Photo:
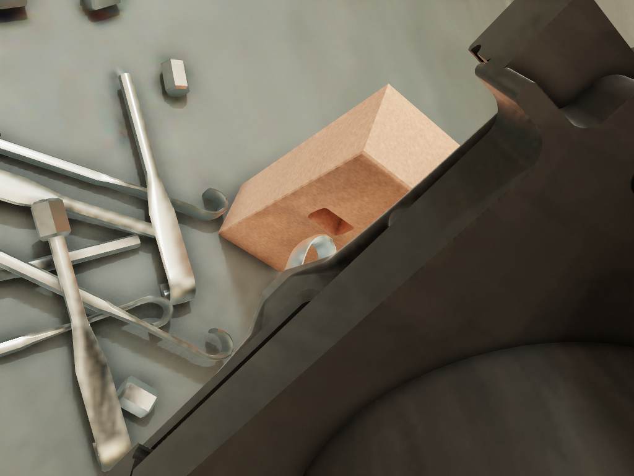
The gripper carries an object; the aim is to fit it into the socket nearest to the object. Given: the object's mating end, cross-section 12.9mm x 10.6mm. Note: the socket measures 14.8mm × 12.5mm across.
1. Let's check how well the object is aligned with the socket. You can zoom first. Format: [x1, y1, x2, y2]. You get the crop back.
[290, 170, 390, 270]
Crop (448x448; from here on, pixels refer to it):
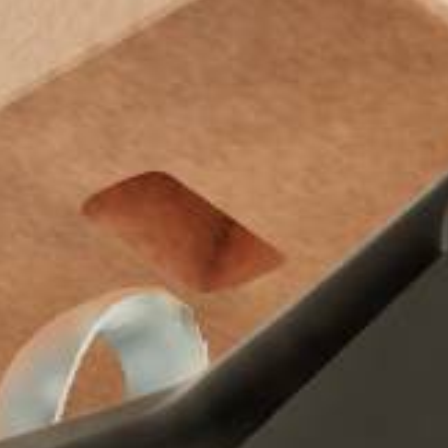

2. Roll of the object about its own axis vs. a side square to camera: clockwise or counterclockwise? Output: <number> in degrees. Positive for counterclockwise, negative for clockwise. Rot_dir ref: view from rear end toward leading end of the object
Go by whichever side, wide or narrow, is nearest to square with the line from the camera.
-24

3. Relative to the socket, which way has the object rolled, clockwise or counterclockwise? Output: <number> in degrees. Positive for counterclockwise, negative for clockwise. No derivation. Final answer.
1

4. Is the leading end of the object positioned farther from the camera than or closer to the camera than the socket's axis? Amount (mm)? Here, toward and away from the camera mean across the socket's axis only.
closer, 3.5 mm
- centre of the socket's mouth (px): (181, 233)
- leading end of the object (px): (144, 309)
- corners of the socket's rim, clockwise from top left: (69, 205), (155, 164), (297, 263), (206, 297)
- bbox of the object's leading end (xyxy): [84, 272, 206, 344]
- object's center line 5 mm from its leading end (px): (121, 360)
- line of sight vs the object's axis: 60°
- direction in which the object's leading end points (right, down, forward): [0.36, -0.79, 0.50]
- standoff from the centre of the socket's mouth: 9.3 mm
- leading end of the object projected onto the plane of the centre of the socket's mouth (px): (182, 211)
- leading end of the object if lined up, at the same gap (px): (144, 330)
